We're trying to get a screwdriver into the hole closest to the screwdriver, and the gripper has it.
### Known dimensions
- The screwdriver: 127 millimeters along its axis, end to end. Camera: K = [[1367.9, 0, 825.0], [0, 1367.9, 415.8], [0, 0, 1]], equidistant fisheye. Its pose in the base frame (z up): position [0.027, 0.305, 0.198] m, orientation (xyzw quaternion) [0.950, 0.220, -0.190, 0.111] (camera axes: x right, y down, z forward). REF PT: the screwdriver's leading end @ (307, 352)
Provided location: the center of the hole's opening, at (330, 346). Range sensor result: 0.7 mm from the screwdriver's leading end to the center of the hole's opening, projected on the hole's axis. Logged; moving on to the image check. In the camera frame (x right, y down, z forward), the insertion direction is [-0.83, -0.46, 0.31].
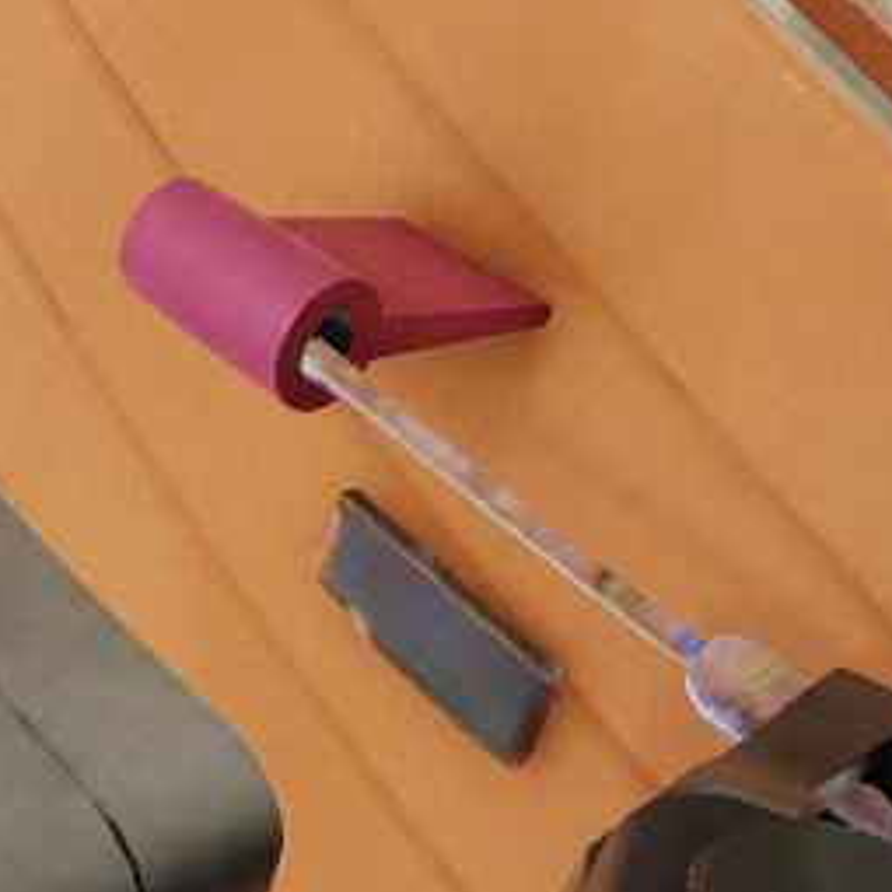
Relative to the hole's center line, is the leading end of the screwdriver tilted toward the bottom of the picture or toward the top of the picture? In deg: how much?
Up, 4 degrees
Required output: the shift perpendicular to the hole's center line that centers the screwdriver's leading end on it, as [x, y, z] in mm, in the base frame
[0.0, 0.0, -5.3]
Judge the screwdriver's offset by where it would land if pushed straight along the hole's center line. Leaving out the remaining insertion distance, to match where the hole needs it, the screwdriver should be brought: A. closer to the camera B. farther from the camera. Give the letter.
B
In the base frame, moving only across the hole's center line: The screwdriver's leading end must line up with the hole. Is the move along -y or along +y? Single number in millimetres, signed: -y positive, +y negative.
0
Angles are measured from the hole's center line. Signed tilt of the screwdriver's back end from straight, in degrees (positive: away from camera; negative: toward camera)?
+3°
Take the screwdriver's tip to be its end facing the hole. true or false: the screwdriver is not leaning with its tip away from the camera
true
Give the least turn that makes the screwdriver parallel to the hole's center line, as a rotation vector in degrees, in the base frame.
[0, 0, 5]
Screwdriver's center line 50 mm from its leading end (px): (562, 555)
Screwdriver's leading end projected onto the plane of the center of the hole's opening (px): (304, 350)
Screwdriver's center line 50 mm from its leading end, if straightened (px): (572, 527)
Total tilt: 5 degrees
